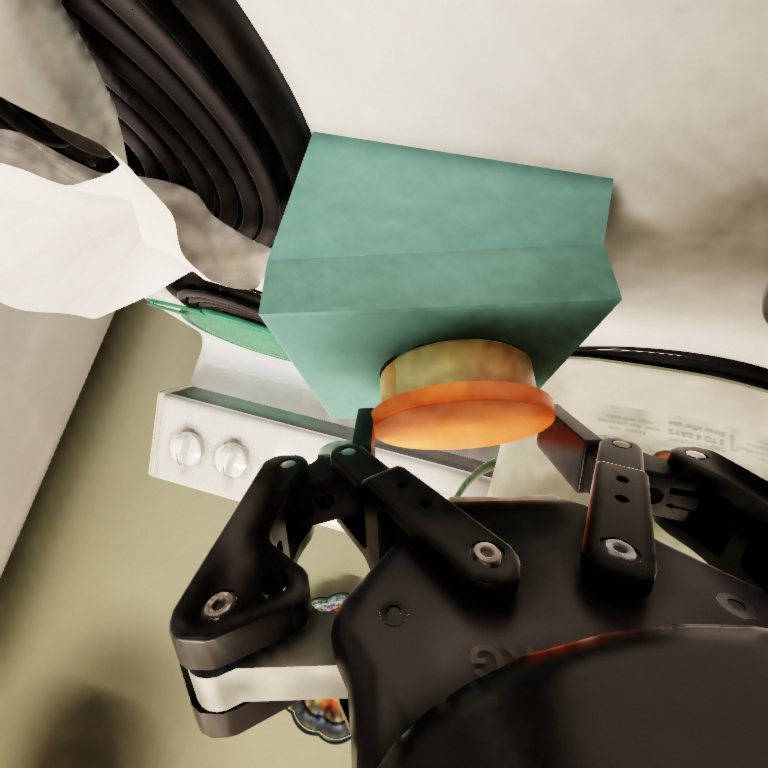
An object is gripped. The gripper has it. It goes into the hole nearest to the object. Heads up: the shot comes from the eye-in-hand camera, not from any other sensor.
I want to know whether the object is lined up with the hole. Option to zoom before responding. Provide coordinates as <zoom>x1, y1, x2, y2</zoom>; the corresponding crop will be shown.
<zoom>350, 260, 610, 520</zoom>
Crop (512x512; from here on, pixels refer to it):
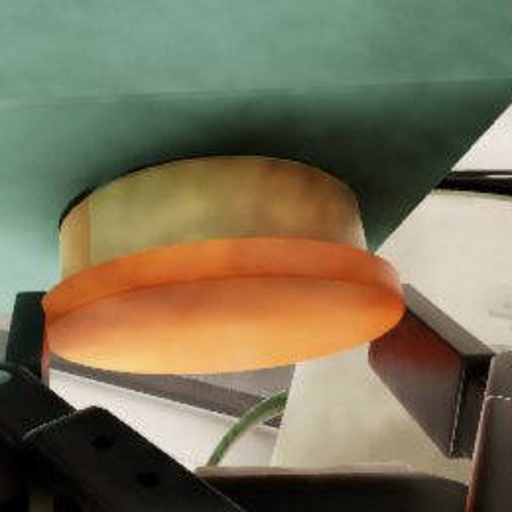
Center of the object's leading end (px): (203, 225)
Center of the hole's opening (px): (203, 227)
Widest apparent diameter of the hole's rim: 301 px
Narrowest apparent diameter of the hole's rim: 122 px
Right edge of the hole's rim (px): (357, 213)
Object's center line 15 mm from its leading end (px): (209, 284)
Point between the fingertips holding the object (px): (202, 307)
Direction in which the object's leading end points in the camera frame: [-0.02, -0.92, 0.39]
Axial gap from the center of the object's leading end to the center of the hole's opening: 1.0 mm
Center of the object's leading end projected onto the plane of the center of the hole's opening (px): (202, 221)

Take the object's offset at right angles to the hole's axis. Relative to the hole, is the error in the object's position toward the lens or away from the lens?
Toward the lens

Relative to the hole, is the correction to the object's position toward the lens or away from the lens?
Away from the lens

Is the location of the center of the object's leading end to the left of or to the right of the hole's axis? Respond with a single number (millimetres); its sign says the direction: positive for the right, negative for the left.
0.0
